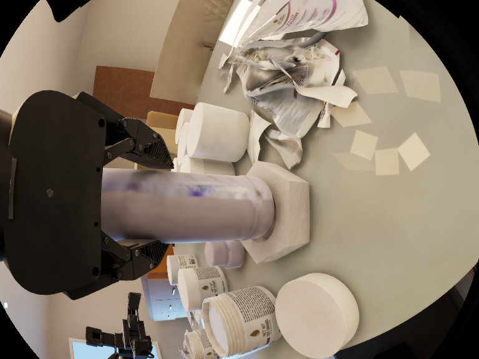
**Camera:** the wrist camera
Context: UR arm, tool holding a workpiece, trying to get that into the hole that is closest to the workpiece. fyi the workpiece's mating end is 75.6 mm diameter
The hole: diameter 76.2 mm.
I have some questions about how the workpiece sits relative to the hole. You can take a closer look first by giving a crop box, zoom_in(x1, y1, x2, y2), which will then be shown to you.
zoom_in(30, 70, 300, 340)
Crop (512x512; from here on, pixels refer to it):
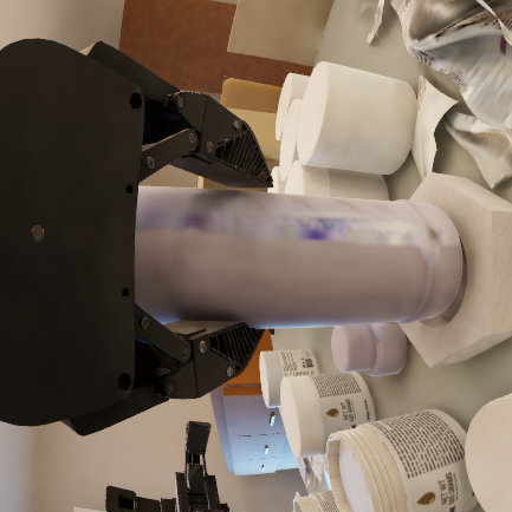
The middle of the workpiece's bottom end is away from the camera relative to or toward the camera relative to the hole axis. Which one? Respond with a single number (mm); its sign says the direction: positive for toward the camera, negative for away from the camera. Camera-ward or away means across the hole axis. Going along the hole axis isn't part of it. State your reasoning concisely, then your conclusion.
Leading end at (430, 261), hole at (429, 270)
Gap along the axis ≈ 3.3 mm
Pushed straight in, it lands at (434, 261)
Its miss has a component of 5.0 px toward the camera
Scale that way ≈ 0.87 px/mm
Offset = 5.0 / 0.87 = 5.7 mm
Answer: 5.7
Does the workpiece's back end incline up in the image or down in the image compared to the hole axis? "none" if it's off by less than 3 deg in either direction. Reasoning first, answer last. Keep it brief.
Leading end at (430, 261)
50 mm back along its center line: (358, 261)
If it were straight, that would be at (358, 261)
The difference has a component of 0.6 px down in the image
At about 1.72 px/mm, that's 0.6 / 1.72 = 0.3 mm
Its back end leans asin(0.3 / 50) = 0° that way
Answer: none
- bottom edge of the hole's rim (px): (430, 327)
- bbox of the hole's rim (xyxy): [401, 214, 467, 327]
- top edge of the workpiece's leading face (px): (428, 209)
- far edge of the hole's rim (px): (401, 270)
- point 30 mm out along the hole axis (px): (389, 271)
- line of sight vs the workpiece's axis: 55 deg
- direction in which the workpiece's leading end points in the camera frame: [0.87, 0.07, 0.49]
